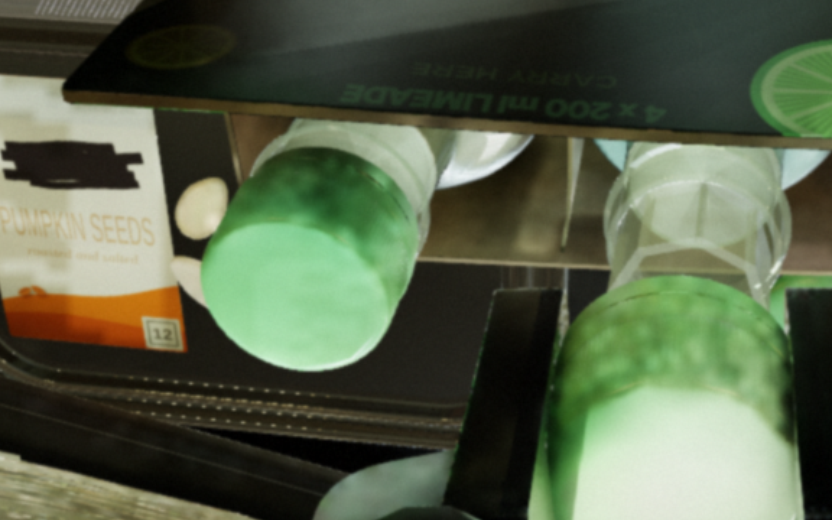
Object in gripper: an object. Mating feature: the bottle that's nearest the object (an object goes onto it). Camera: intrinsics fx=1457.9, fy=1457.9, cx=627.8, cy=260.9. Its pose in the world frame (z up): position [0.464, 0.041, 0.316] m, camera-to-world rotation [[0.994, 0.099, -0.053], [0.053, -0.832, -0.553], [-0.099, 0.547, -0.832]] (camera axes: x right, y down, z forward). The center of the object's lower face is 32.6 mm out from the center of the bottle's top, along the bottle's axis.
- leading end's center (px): (675, 378)
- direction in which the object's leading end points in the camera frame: [0.04, -0.50, 0.86]
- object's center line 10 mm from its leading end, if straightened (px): (668, 441)
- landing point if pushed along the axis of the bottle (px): (694, 214)
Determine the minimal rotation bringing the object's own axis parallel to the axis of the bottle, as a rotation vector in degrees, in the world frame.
[3, -3, 0]
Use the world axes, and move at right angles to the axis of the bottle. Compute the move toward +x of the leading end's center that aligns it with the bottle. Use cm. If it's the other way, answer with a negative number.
0.02
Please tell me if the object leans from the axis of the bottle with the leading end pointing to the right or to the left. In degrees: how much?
3 degrees left
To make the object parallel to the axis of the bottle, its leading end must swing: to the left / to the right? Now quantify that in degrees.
3 degrees right
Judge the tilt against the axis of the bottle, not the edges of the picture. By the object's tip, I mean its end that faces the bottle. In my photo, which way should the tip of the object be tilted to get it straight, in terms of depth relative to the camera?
Toward the camera
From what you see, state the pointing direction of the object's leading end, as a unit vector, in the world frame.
[-0.05, -0.06, -1.00]
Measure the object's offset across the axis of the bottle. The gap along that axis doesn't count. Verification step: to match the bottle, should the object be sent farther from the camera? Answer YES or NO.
YES
